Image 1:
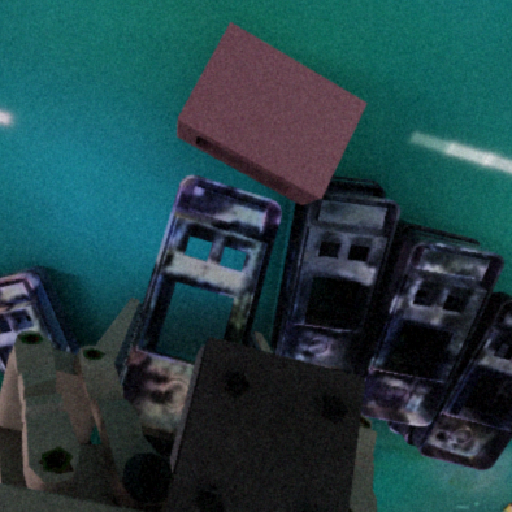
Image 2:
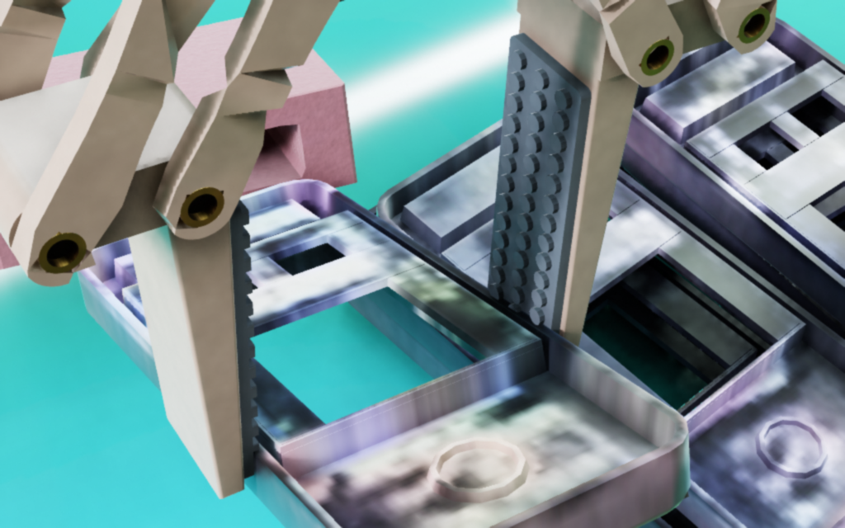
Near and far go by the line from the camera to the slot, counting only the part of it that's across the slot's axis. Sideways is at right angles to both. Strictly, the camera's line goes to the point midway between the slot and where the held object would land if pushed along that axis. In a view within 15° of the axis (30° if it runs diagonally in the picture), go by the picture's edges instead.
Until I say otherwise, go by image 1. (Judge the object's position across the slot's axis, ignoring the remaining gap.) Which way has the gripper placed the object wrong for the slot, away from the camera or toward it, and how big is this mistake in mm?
Away from the camera, 9.0 mm.

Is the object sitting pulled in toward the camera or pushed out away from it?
Pushed out away from the camera, 9.0 mm.

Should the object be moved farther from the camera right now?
No

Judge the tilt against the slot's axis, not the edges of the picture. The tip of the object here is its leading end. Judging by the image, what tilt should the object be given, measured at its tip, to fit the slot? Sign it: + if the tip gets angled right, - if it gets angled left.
11°

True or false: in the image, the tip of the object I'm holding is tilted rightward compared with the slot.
False

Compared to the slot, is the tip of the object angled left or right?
Left.
